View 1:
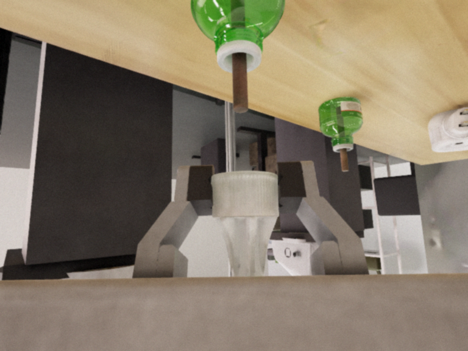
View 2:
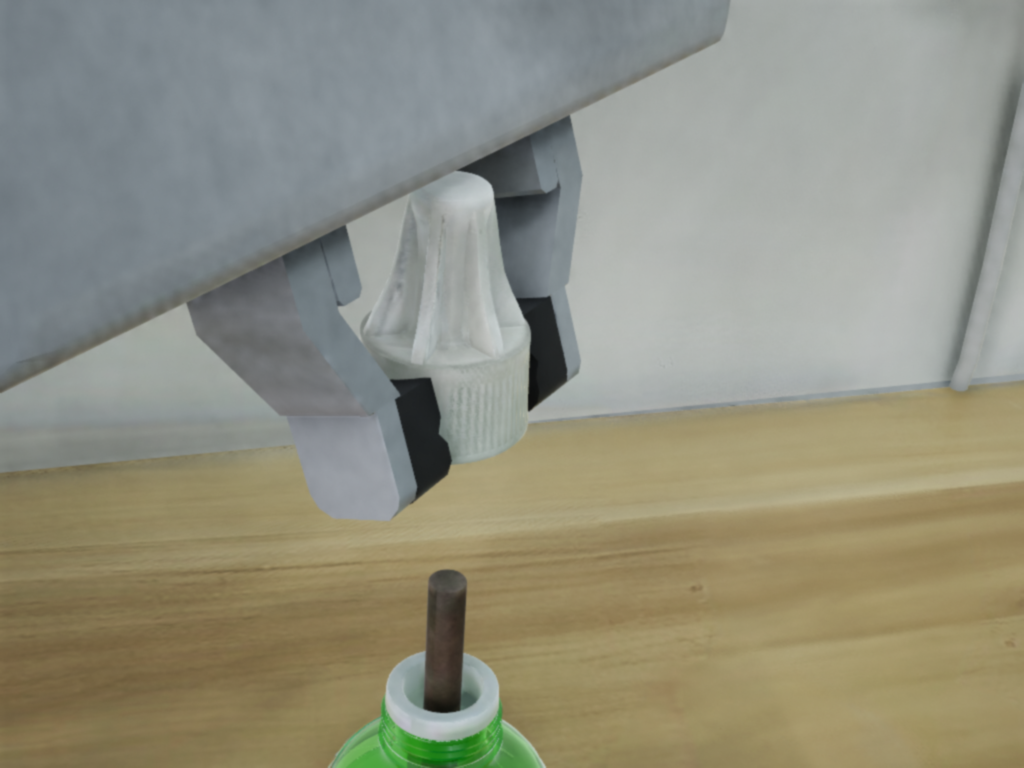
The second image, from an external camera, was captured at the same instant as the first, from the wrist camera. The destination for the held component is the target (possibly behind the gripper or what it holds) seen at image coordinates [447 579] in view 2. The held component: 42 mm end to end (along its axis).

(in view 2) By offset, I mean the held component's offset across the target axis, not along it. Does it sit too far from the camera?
Yes.
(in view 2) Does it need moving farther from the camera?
No.
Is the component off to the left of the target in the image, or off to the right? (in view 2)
It's off to the left.
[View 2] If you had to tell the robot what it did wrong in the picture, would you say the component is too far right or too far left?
I'd say it's too far left.
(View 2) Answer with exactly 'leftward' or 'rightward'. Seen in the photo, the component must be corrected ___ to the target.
rightward
